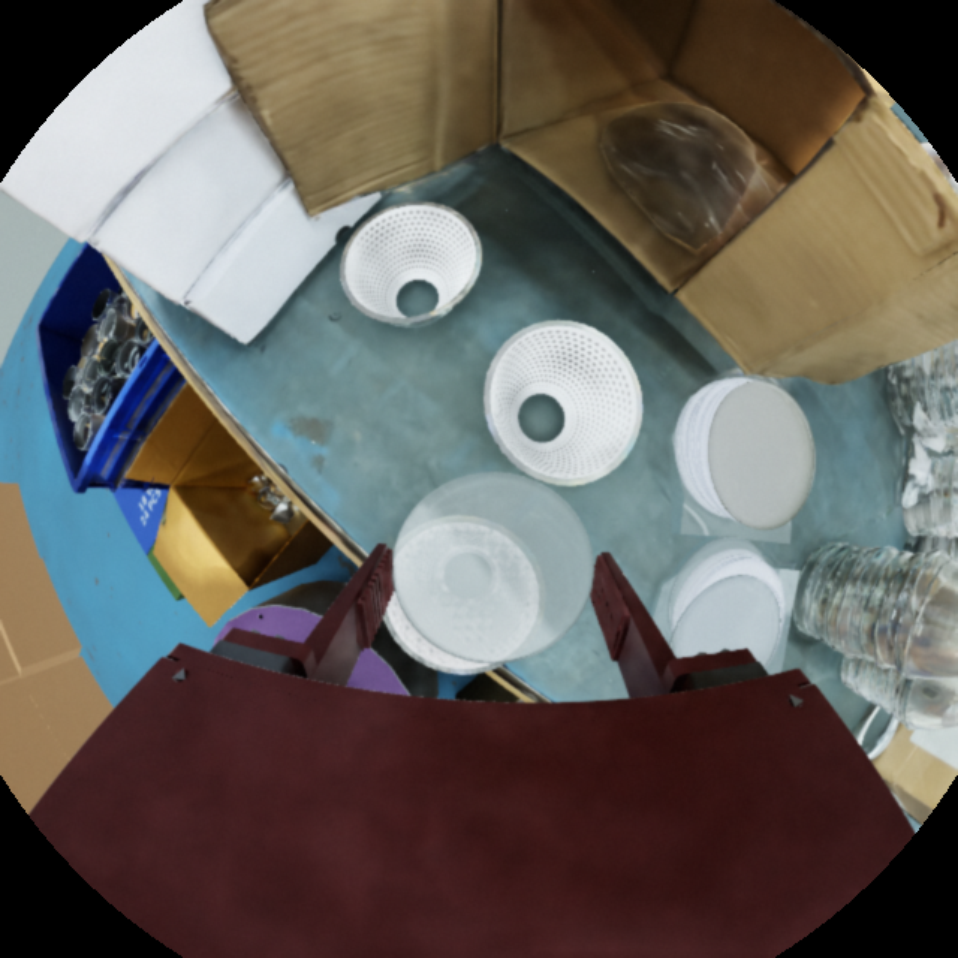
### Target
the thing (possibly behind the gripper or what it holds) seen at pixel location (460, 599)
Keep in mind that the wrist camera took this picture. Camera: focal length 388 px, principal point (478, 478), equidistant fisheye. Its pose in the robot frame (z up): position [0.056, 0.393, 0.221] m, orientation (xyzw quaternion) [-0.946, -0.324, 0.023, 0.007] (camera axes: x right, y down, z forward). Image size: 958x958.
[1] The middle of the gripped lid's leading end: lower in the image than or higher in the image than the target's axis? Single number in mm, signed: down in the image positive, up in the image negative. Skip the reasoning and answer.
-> -14.8
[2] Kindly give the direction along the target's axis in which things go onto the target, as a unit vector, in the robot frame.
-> [0.00, 0.00, -1.00]
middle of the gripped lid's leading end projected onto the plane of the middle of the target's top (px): (493, 568)
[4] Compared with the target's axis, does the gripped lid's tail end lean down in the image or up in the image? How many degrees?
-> 5° down
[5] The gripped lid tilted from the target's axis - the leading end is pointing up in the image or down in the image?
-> up
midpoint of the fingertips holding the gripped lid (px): (492, 573)
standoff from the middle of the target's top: 10.8 mm
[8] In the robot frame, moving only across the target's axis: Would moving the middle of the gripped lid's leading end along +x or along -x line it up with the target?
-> -x
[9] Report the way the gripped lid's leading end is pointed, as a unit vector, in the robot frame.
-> [-0.05, 0.07, -1.00]
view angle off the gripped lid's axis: 17°
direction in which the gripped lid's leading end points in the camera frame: [0.04, -0.06, 1.00]
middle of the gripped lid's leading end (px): (492, 573)
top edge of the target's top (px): (460, 514)
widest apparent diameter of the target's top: 168 px
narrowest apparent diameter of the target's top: 158 px
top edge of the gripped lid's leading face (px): (493, 471)
